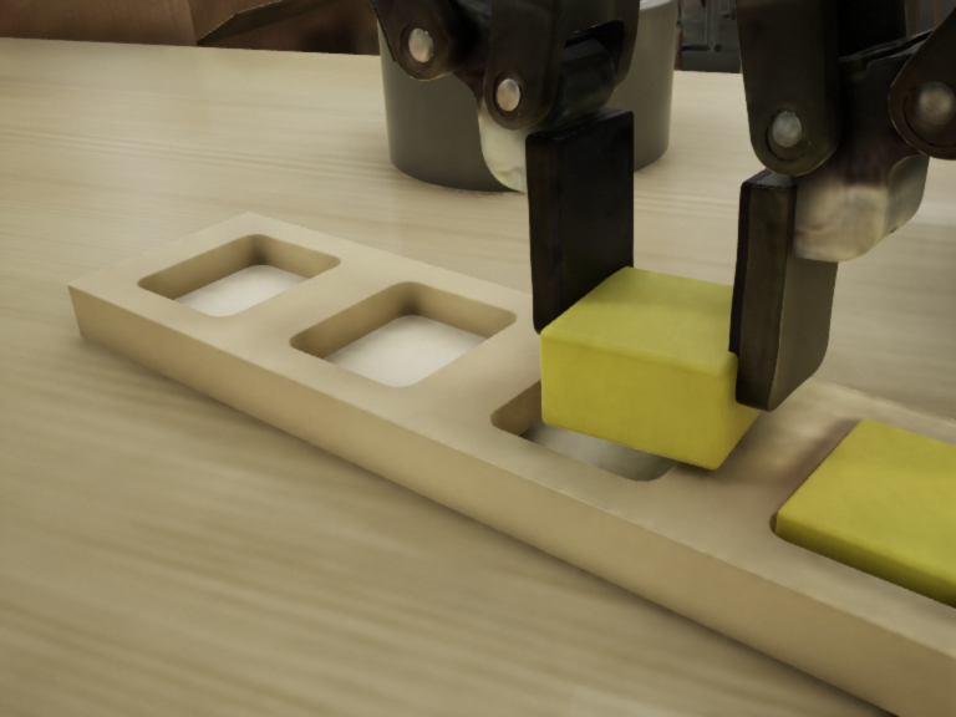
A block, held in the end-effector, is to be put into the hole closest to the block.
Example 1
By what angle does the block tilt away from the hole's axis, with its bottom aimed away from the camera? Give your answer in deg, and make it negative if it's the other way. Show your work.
If it were straight, the block would be seen about 59° from end-on
It's seen about 60° from end-on
Its rear end leans 60 - 59 = 1° further from the camera, so its bottom points nearer to the camera
Answer: -1

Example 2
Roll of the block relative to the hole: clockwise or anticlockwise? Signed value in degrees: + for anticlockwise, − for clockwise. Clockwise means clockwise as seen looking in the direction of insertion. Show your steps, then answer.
Across its bottom, its midline runs from [582, 385] to [751, 427]
Matched to the hole, that would run from [588, 381] to [746, 433]
So it's rolled about 7° anticlockwise
Answer: 7

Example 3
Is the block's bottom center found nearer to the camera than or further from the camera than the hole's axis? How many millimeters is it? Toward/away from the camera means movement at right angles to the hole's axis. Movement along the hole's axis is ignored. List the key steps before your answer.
Bottom at [663, 405], hole at [621, 403]
Gap along the axis ≈ 1.4 mm
Pushed straight in, it lands at [663, 413]
Its miss has a component of 8.1 px nearer to the camera
Scale that way ≈ 3.06 px/mm
Offset = 8.1 / 3.06 = 2.6 mm
Answer: nearer, 2.6 mm

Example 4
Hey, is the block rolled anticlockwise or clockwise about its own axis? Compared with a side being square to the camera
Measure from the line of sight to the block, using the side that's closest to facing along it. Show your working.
Across its bottom, its midline runs from [582, 385] to [751, 427]
Square to the camera, that would run from [572, 402] to [757, 409]
So it's rolled about 23° clockwise
Answer: clockwise

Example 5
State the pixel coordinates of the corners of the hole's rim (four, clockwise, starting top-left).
[479, 420], [599, 337], [760, 387], [650, 487]

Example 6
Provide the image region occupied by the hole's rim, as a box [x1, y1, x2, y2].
[479, 337, 760, 487]

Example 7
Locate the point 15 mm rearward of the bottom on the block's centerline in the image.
[666, 325]

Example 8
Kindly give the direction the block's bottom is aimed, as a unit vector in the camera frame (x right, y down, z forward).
[0.05, 0.89, 0.46]

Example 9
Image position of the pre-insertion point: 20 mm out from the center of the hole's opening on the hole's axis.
[623, 299]
